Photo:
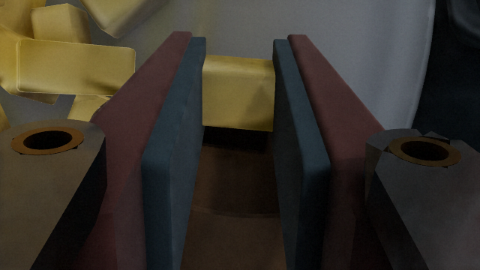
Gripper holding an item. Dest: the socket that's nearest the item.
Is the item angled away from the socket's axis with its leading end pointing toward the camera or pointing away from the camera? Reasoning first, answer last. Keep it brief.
If it were straight, the item would be seen about 65° from end-on
It's seen about 69° from end-on
Its rear end leans 69 - 65 = 4° away from the camera, so its leading end points toward the camera
Final answer: toward

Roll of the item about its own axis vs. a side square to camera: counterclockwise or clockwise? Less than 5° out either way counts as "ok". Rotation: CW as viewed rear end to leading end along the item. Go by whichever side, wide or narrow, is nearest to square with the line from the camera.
ok

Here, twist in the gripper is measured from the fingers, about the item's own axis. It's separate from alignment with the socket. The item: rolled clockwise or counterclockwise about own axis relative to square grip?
clockwise

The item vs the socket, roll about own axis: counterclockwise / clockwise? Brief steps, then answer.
Across its leading end, its midline runs from (186, 114) to (278, 122)
Matched to the socket, that would run from (186, 115) to (278, 120)
So it's rolled about 6° clockwise
Final answer: clockwise

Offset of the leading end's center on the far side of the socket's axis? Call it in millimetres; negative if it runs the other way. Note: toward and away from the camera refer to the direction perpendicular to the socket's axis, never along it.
-7.6
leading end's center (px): (232, 118)
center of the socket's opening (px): (227, 134)
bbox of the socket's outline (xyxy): [179, 114, 274, 155]
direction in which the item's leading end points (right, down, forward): [-0.07, 0.92, 0.39]
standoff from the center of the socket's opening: 7.8 mm
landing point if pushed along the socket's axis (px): (226, 149)
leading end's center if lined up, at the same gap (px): (232, 103)
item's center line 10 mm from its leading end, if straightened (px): (240, 74)
